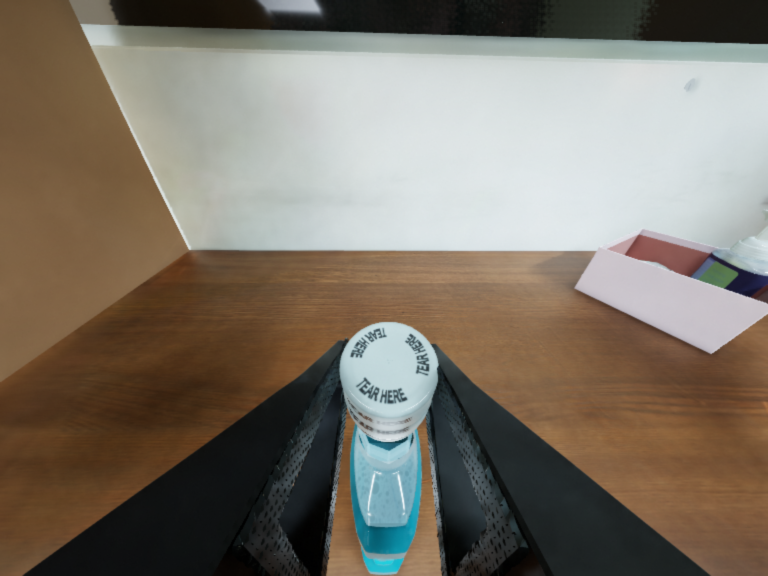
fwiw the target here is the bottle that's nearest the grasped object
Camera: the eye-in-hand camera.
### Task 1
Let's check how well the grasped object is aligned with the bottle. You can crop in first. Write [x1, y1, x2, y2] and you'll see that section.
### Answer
[280, 310, 470, 500]
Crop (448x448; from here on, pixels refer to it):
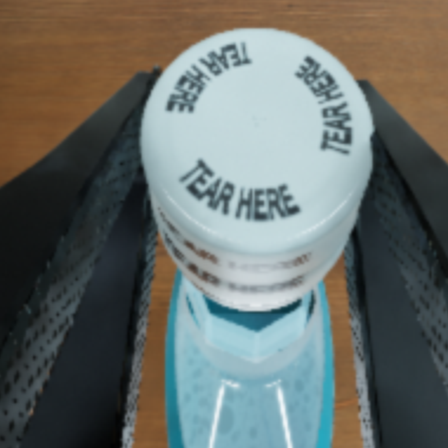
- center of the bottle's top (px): [251, 262]
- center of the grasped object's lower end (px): [253, 204]
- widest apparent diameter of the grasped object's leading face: 193 px
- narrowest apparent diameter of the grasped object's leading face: 181 px
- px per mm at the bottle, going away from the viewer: 5.4
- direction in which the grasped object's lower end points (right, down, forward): [0.00, 0.68, 0.73]
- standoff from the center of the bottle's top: 20.9 mm
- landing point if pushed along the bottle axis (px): [251, 260]

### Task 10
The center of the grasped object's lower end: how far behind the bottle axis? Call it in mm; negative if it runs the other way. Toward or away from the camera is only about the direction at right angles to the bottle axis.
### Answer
0.3

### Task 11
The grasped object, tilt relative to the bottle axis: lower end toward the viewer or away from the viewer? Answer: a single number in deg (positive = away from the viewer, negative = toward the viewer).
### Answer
11

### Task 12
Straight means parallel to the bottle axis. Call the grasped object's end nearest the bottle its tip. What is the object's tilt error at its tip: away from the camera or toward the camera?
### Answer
The tip is off by 11° away from the camera.
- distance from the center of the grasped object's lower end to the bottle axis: 0.4 mm
